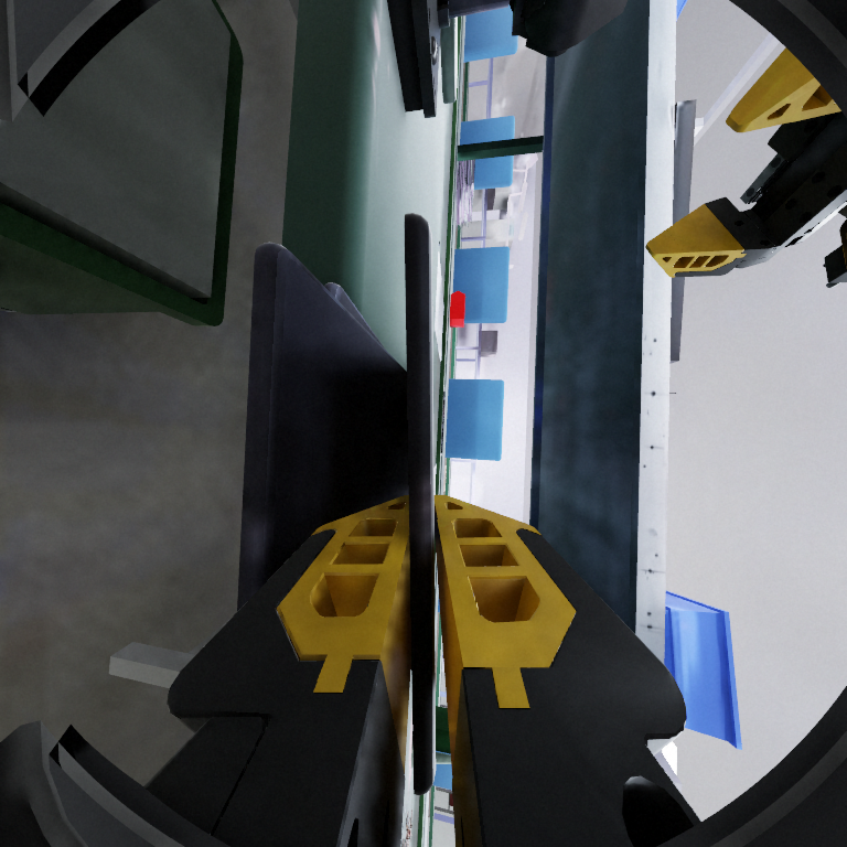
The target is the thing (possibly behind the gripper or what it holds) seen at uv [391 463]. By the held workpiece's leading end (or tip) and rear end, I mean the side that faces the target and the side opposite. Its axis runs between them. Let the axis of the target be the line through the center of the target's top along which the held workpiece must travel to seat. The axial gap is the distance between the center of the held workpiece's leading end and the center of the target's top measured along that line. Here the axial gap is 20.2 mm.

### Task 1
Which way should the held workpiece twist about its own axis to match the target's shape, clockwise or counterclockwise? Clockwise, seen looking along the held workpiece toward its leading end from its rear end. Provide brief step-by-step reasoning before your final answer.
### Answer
Across its leading end, its midline runs from [418, 337] to [421, 549]
Matched to the target, that would run from [418, 340] to [420, 555]
So it's rolled about 6° counterclockwise
Answer: Clockwise
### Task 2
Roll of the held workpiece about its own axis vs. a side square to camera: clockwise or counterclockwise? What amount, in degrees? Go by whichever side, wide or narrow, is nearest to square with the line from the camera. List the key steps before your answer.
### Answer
Across its leading end, its midline runs from [418, 337] to [421, 549]
Square to the camera, that would run from [419, 344] to [420, 560]
So it's rolled about 11° counterclockwise
Answer: Counterclockwise, 11°
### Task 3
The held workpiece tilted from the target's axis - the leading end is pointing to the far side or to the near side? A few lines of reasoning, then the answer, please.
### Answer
If it were straight, the held workpiece would be seen about 81° from end-on
It's seen about 89° from end-on
Its rear end leans 89 - 81 = 8° to the far side, so its leading end points to the near side
Answer: Near side
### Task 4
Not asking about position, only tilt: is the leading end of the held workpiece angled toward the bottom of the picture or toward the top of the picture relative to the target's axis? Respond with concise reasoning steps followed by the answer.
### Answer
Leading end at [419, 447]
10 mm back along its center line: [433, 447]
If it were straight, that would be at [433, 448]
The difference has a component of 1.0 px toward the top of the picture
At about 1.39 px/mm, that's 1.0 / 1.39 = 0.7 mm
Its rear end leans asin(0.7 / 10) = 4° that way, so its leading end points toward the bottom of the picture
Answer: Down
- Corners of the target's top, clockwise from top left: [283, 236], [420, 385], [414, 512], [254, 830]
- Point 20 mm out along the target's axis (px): [418, 465]
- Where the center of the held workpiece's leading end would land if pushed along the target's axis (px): [392, 446]
